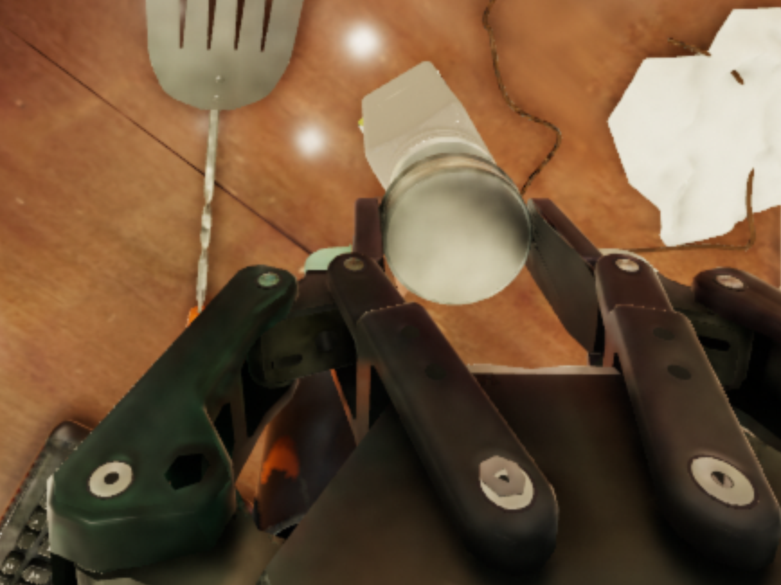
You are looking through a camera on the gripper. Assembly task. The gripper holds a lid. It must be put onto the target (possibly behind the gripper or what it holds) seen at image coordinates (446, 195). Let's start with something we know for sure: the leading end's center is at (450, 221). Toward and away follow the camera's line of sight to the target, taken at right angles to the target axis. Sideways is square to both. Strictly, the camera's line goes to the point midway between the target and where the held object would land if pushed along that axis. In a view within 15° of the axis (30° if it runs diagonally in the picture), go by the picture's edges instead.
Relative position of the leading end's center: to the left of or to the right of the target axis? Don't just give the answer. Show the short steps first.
Leading end at (450, 221), target at (446, 195)
Gap along the axis ≈ 21.2 mm
Pushed straight on, it lands at (438, 192)
Its miss has a component of 6.4 px to the left
Scale that way ≈ 2.93 px/mm
Offset = 6.4 / 2.93 = 2.2 mm
=> left
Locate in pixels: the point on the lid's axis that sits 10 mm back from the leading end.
(456, 237)
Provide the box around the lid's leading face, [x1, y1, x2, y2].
[377, 151, 523, 287]
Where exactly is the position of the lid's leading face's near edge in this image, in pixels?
(423, 157)
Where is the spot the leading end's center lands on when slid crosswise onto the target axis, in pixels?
(459, 225)
